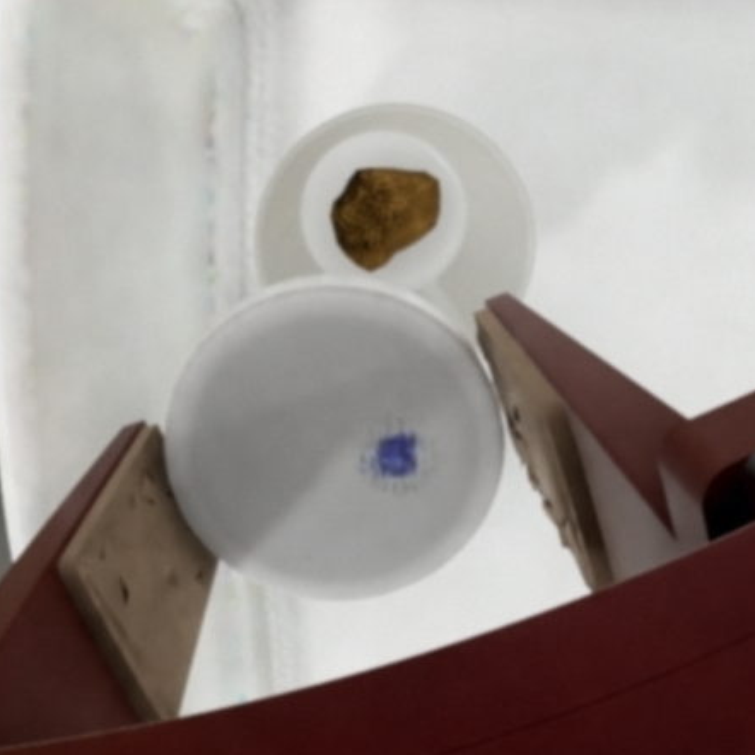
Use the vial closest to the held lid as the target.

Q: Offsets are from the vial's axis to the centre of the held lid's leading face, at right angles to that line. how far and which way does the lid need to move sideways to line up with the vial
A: 8.6 mm right

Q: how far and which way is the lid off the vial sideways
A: 8.6 mm left

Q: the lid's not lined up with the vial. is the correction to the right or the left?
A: to the right

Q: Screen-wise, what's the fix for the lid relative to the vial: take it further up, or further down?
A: Take it further up on the screen.
